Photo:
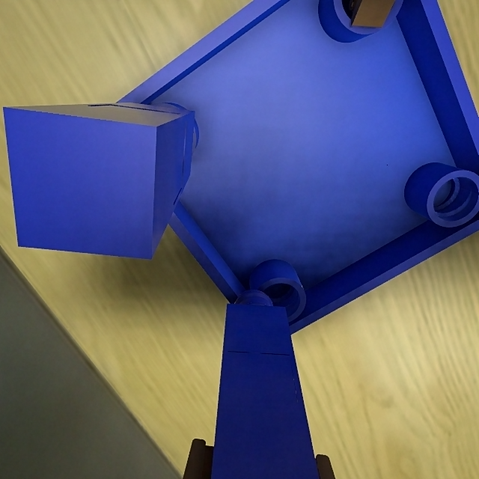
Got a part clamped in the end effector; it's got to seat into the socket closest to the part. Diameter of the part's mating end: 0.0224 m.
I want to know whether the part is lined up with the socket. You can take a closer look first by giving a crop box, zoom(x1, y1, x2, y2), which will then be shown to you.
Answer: zoom(190, 260, 350, 420)
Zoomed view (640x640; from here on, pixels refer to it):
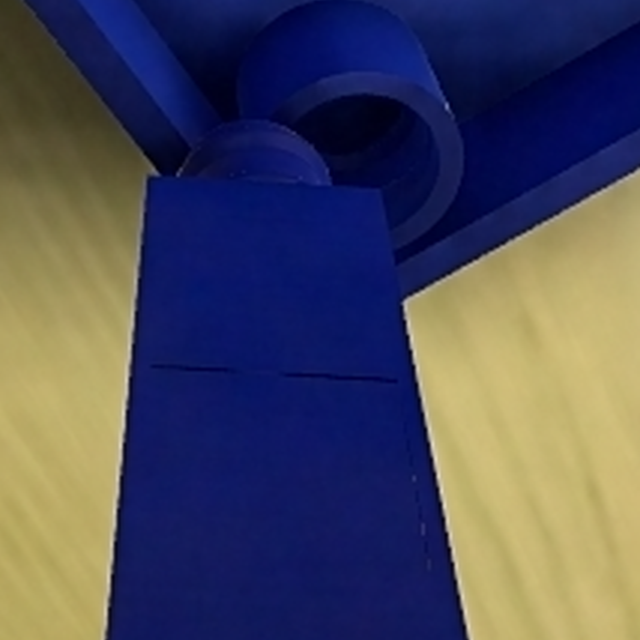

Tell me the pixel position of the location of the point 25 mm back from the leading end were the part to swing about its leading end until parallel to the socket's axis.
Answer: (269, 281)

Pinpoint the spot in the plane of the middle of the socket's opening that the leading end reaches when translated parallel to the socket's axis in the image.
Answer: (251, 175)

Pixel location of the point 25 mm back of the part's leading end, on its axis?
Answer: (255, 280)

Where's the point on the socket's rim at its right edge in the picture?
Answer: (439, 148)

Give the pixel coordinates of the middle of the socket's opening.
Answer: (357, 167)

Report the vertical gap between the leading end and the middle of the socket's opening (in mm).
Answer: 0.8 mm

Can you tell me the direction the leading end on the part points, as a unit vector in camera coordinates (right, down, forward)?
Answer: [0.01, -0.36, 0.93]

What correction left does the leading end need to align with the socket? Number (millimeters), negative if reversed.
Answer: -15.4

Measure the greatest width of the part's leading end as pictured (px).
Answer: 139 px

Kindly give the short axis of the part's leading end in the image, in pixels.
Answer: 120 px

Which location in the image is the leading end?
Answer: (251, 178)

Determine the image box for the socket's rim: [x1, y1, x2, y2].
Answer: [274, 93, 440, 238]

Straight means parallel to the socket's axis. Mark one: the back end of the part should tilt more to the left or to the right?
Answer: right

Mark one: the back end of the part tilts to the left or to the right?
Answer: left

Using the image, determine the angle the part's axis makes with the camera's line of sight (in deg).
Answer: 31.5°
